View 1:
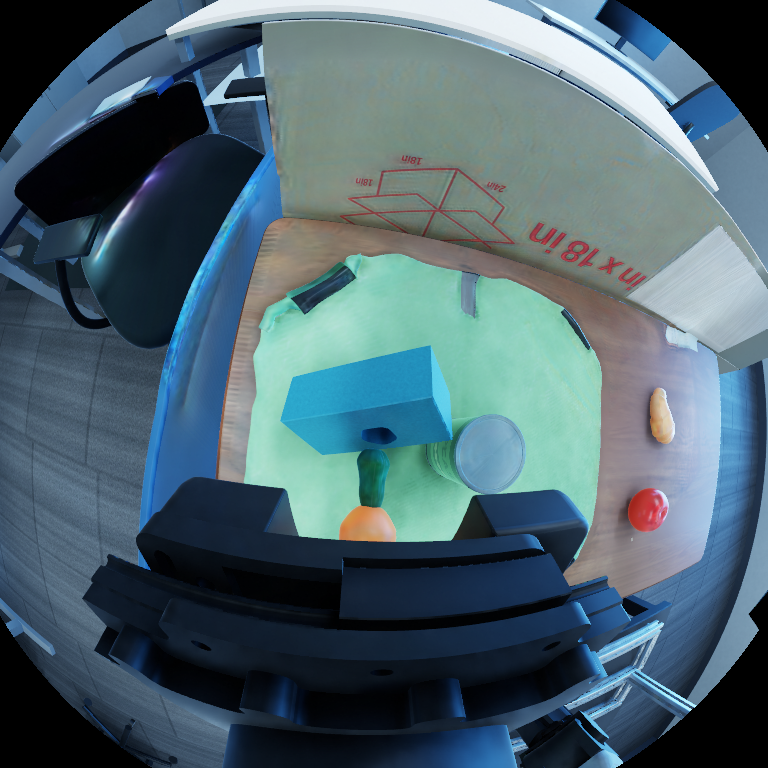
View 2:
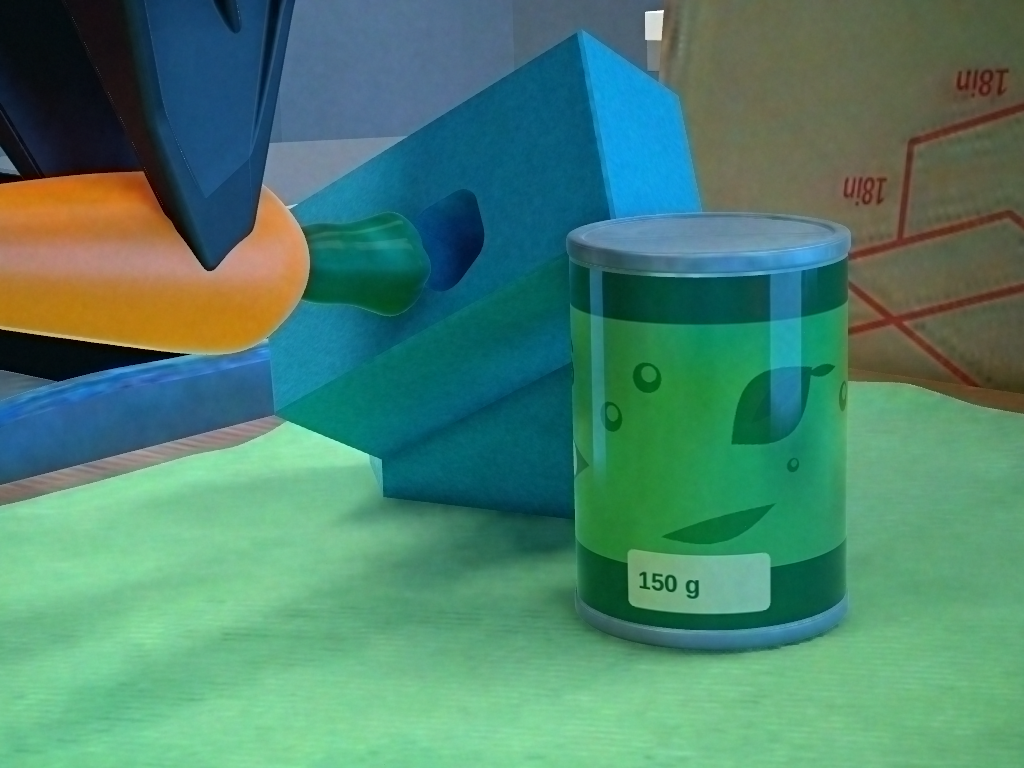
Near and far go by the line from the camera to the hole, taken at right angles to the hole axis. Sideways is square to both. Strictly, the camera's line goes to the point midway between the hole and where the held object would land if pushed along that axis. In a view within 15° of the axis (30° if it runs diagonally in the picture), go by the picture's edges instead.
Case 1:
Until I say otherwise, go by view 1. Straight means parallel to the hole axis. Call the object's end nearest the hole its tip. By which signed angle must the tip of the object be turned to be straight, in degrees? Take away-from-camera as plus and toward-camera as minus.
+18.4°

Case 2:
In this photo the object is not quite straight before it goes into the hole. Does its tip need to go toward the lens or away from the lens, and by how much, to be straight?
Away from the lens, 18.4°

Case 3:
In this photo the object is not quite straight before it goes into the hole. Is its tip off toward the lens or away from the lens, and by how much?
Toward the lens, 18.4°

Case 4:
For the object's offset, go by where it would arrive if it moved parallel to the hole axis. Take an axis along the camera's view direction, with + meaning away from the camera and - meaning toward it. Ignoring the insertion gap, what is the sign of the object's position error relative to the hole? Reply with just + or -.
+

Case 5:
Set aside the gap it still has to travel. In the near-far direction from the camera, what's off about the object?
It's too far from the camera.

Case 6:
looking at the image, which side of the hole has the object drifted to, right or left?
left
